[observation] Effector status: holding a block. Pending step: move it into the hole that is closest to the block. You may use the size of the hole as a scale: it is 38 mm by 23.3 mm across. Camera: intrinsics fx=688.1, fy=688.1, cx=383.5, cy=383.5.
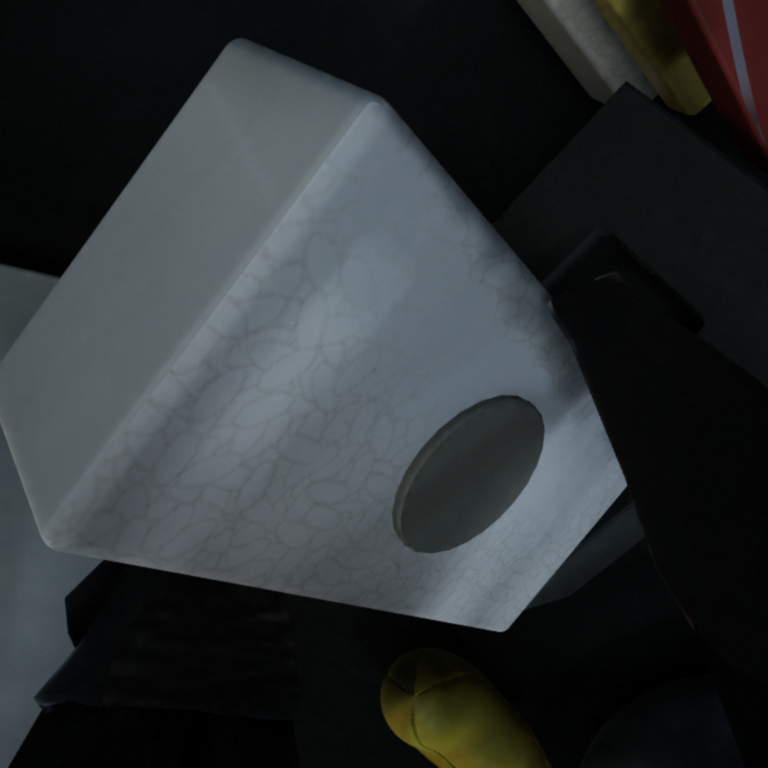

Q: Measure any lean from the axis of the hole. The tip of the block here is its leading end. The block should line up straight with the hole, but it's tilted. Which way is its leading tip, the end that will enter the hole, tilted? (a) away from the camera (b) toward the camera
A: b

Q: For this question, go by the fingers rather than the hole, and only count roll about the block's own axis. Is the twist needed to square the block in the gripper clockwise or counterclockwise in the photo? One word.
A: clockwise

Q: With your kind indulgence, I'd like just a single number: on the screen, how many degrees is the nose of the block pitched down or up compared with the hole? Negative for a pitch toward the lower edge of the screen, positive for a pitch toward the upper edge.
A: -10.9°

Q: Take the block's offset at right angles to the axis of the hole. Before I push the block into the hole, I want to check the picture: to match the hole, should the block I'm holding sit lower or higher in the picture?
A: higher

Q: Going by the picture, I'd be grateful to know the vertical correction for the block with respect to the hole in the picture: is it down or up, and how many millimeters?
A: Up, 21.0 mm

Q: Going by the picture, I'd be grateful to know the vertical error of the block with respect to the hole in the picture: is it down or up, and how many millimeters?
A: Down, 21.0 mm

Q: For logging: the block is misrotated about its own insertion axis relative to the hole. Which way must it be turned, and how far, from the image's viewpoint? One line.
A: clockwise 12.6 degrees

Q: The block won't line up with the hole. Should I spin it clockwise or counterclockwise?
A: Spin it 12.6° clockwise.

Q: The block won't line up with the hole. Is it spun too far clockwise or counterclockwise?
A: It's spun 12.6° too far counterclockwise.
